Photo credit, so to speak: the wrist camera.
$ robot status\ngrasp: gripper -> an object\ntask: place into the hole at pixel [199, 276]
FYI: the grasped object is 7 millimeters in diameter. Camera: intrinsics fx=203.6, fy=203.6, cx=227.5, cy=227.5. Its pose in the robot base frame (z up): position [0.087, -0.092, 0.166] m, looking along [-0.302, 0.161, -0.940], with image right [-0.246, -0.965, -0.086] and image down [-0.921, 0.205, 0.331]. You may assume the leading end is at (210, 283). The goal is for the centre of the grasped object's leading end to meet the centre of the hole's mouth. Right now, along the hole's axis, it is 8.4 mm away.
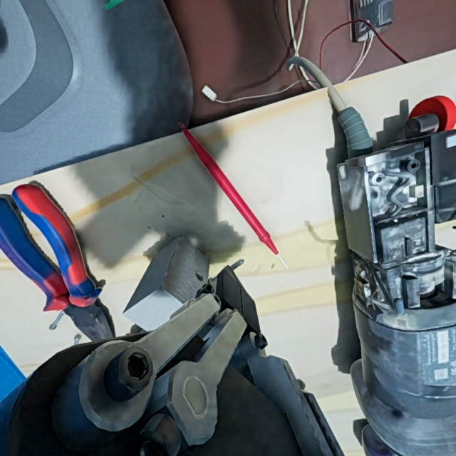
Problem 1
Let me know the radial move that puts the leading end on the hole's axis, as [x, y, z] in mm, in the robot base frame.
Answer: [5.3, 2.4, -9.5]

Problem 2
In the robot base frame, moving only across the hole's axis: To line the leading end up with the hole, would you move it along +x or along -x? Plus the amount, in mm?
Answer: +x, 5.3 mm

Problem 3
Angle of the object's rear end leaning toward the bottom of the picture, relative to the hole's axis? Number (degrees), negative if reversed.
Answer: -2

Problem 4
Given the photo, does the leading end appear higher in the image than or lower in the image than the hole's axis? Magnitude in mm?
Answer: Lower, 8.8 mm

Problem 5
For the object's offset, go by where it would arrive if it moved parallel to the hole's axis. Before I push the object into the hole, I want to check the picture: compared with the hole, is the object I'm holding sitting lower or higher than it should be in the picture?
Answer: lower

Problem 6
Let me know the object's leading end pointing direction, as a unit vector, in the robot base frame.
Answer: [-0.46, 0.88, -0.06]

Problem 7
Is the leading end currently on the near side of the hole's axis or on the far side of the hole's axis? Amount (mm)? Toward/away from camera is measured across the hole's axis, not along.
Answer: Near side, 6.8 mm

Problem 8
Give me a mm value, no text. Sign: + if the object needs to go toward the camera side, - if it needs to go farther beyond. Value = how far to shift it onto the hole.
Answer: -6.8

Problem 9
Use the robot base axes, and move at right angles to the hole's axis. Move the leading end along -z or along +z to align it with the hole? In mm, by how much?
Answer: -z, 9.5 mm
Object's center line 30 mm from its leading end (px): (241, 261)
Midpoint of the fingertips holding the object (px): (226, 268)
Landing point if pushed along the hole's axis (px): (201, 288)
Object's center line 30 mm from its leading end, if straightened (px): (243, 262)
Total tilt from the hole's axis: 5°
